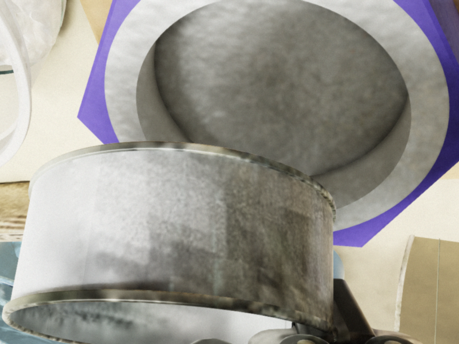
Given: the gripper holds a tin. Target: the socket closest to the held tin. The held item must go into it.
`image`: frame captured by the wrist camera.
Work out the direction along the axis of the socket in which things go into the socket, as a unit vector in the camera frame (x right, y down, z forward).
[0.20, -0.75, 0.63]

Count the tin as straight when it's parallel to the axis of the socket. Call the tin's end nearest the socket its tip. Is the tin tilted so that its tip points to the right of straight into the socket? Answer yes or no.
no

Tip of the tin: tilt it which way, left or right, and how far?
11° to the right

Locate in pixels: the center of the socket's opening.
(267, 125)

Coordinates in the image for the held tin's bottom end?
(184, 210)

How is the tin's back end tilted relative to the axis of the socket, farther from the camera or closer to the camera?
farther

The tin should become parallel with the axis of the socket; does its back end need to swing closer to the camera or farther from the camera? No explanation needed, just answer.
closer

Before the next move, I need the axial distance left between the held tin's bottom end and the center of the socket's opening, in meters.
0.038

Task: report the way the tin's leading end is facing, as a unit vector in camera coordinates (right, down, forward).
[0.06, -0.94, 0.32]

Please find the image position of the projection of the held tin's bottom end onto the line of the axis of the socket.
(248, 212)

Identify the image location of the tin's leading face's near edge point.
(206, 141)

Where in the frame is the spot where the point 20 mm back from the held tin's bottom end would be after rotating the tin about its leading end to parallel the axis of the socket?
(166, 265)

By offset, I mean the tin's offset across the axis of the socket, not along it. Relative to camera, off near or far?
Far
